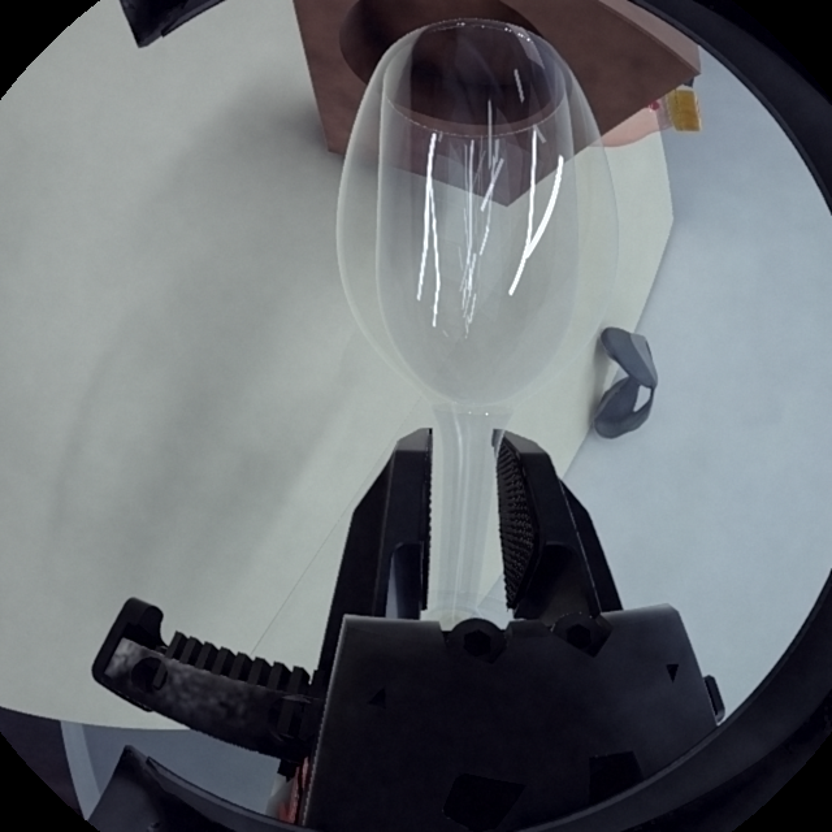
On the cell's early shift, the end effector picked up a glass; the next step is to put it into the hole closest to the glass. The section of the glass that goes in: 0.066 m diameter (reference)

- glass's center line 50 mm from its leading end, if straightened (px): (426, 223)
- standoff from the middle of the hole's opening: 8.5 mm
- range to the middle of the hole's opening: 13.1 cm

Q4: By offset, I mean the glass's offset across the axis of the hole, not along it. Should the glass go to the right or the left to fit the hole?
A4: It should go to the left.

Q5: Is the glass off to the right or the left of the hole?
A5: It's off to the right.

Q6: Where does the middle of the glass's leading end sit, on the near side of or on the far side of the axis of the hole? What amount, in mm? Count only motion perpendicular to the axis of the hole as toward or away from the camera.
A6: near side, 2.9 mm

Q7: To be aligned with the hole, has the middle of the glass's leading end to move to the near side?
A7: no
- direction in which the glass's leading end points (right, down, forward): [0.04, -0.99, -0.15]
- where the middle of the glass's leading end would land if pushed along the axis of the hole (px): (481, 70)
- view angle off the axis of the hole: 47 deg

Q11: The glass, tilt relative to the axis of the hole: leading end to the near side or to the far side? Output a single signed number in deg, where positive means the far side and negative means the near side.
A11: +6

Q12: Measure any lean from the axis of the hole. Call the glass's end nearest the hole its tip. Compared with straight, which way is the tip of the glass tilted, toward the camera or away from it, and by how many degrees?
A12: Away from the camera, 6°

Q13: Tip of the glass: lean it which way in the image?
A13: Right

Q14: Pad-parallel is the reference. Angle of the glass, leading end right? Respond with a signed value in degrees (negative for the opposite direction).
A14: +1
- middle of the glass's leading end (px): (474, 87)
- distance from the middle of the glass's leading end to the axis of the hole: 11.4 mm
